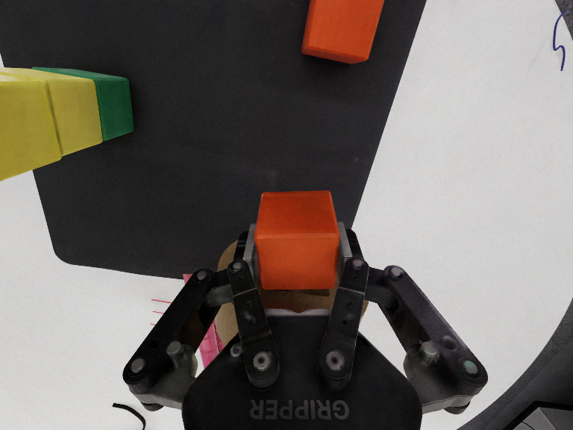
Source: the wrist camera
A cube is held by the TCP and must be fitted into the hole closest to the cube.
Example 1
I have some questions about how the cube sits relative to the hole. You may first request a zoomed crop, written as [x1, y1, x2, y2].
[200, 190, 370, 360]
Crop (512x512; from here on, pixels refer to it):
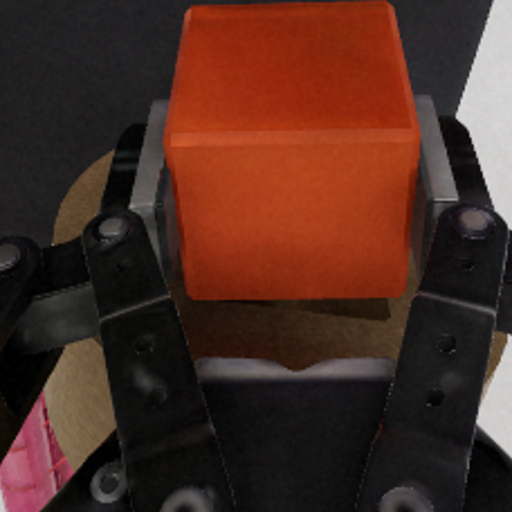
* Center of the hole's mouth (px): [285, 240]
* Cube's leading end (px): [294, 221]
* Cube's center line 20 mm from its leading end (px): [292, 163]
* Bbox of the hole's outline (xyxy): [184, 173, 392, 322]
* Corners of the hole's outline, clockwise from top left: [197, 173], [365, 197], [392, 322], [184, 296]
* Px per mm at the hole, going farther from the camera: 2.3
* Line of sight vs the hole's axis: 52°
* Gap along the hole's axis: 12 mm
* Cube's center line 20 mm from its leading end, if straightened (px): [310, 155]
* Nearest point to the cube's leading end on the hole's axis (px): [294, 204]
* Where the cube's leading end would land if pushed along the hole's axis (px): [285, 259]

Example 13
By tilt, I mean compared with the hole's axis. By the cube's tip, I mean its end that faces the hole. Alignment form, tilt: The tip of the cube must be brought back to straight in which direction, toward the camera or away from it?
The tip must be brought back 12° toward the camera.

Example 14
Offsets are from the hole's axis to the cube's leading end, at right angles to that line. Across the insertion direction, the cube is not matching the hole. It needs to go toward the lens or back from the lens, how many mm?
Back from the lens, 7 mm.

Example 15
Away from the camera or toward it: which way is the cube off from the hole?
toward

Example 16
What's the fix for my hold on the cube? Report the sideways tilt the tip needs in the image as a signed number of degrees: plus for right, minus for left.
-10°
